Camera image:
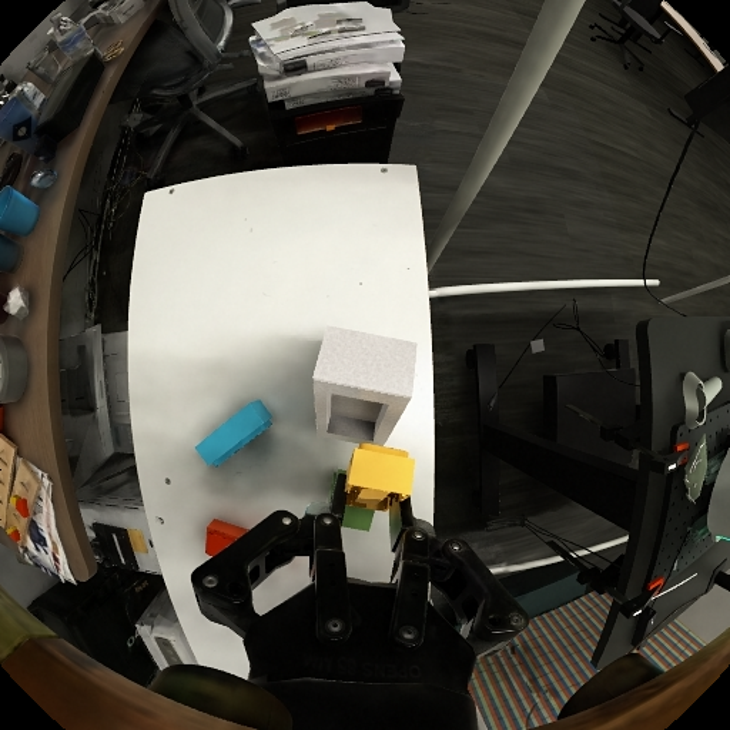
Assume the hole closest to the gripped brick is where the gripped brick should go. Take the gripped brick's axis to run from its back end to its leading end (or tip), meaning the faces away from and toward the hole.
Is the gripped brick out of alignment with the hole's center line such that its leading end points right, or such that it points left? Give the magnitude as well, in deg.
0 degrees
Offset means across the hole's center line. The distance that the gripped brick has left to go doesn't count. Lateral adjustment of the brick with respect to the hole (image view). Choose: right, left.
Left
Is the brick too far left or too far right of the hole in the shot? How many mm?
Right, 18 mm
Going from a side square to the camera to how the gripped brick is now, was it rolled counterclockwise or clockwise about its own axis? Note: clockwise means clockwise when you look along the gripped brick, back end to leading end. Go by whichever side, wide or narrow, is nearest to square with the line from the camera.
Clockwise
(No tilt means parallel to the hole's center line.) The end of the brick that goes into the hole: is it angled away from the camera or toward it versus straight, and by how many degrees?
Away from the camera, 3°
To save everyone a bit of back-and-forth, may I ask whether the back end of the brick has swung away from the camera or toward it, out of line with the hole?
Toward
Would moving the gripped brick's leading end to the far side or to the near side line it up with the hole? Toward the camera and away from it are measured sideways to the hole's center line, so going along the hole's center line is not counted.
Near side
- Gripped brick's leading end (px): (376, 462)
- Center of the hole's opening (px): (353, 420)
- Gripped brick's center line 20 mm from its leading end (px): (370, 494)
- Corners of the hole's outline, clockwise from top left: (326, 392), (389, 404), (372, 441), (326, 432)
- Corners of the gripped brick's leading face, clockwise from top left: (360, 441), (410, 451), (387, 477), (349, 470)
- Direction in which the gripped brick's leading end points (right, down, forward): [0.16, -0.81, 0.56]
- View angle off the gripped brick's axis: 72 degrees
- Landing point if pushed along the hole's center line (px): (380, 431)
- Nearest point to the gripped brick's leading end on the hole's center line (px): (347, 453)
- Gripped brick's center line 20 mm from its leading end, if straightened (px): (371, 494)
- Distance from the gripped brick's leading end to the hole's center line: 20 mm
